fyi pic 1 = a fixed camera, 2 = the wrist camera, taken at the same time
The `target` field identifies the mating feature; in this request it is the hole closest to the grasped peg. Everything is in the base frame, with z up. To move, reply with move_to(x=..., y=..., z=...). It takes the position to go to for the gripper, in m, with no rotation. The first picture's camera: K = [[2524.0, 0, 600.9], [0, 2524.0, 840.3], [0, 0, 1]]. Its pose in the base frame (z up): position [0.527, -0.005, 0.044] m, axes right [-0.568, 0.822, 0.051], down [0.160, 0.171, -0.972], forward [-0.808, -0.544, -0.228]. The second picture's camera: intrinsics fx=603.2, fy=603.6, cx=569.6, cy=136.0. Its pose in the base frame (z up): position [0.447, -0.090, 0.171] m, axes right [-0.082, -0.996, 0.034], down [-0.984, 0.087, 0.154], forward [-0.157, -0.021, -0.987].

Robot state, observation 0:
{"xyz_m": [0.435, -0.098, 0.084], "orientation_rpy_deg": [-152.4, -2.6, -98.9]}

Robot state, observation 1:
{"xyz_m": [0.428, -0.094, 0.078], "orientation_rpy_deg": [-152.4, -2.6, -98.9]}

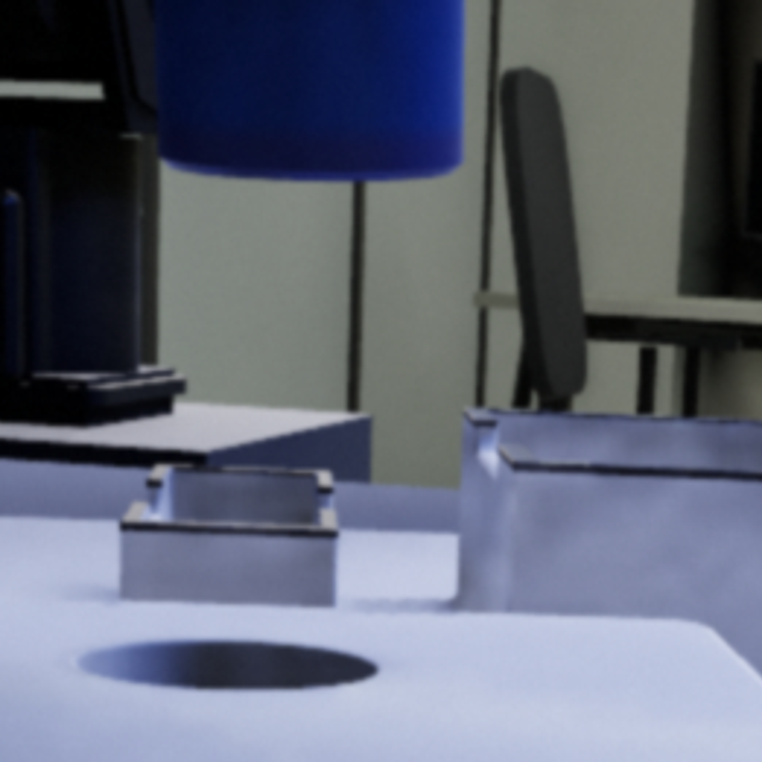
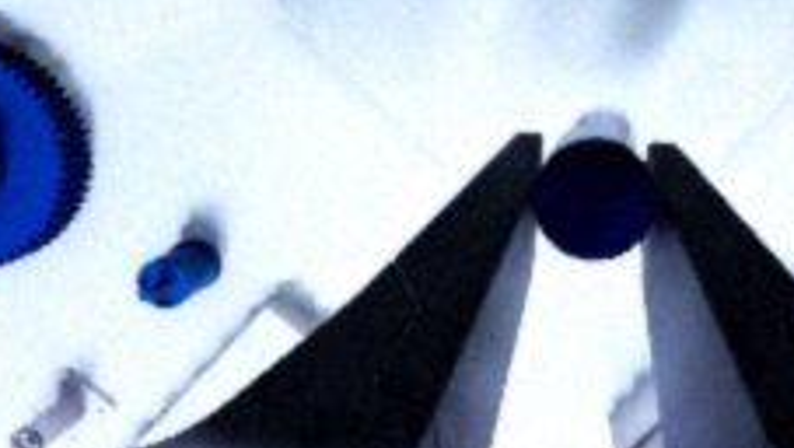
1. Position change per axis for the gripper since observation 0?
[-0.007, 0.004, -0.006]

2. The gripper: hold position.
move_to(x=0.428, y=-0.094, z=0.078)

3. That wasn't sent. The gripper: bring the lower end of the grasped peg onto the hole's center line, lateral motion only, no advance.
move_to(x=0.428, y=-0.100, z=0.078)

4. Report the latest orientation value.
[-152.4, -2.6, -98.9]
